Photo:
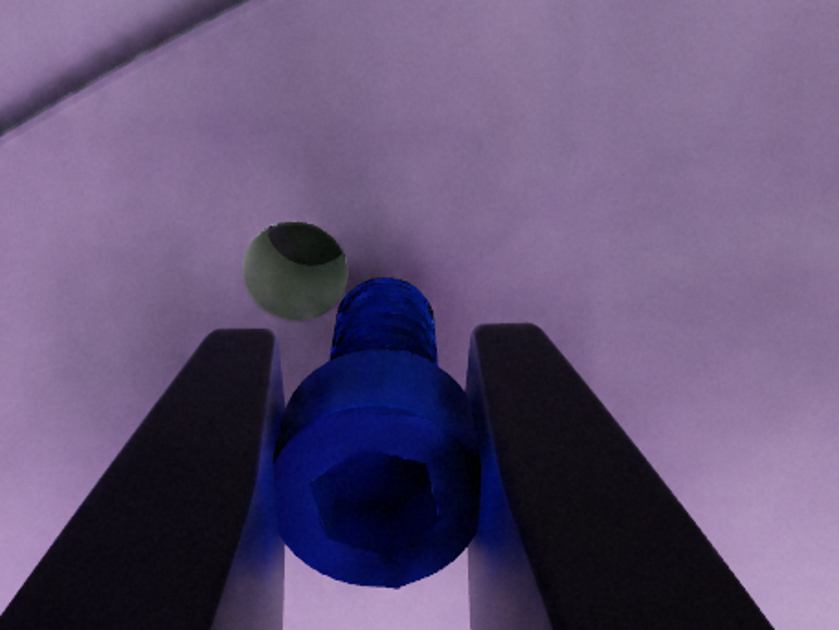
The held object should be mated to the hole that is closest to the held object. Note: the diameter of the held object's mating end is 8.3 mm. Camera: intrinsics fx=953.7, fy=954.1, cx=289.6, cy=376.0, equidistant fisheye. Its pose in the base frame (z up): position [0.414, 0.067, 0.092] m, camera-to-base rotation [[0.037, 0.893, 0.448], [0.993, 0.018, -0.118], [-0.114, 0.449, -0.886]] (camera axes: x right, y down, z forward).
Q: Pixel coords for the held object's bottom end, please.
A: (385, 321)

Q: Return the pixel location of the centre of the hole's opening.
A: (294, 272)

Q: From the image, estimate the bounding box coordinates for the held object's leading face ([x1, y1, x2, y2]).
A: [336, 275, 433, 365]

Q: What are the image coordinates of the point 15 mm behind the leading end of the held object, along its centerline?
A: (378, 403)

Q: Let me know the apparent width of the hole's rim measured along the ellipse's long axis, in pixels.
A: 104

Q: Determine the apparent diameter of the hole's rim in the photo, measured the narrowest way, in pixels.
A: 96

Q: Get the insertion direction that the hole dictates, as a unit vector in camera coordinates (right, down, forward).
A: [0.11, -0.45, 0.89]

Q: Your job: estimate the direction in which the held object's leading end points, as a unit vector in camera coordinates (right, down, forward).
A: [0.12, -0.44, 0.89]

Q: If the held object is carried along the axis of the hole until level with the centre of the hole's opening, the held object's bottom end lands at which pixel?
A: (385, 307)

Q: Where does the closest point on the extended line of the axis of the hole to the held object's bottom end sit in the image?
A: (290, 285)

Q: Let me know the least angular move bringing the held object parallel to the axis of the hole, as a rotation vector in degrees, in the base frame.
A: [0, 1, 0]

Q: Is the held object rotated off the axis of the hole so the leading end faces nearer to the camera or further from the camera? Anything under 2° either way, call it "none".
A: none

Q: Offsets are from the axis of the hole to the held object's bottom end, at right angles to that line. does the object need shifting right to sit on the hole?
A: no

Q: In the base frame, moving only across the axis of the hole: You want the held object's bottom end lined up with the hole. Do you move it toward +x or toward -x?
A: -x

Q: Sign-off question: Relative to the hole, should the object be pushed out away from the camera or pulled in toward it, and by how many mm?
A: In toward the camera, 1.7 mm

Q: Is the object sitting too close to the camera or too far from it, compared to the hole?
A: Too far

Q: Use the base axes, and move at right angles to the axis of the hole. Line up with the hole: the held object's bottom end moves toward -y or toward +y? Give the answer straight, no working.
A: -y

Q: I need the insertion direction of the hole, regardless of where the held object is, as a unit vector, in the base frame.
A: [0.00, 0.00, -1.00]
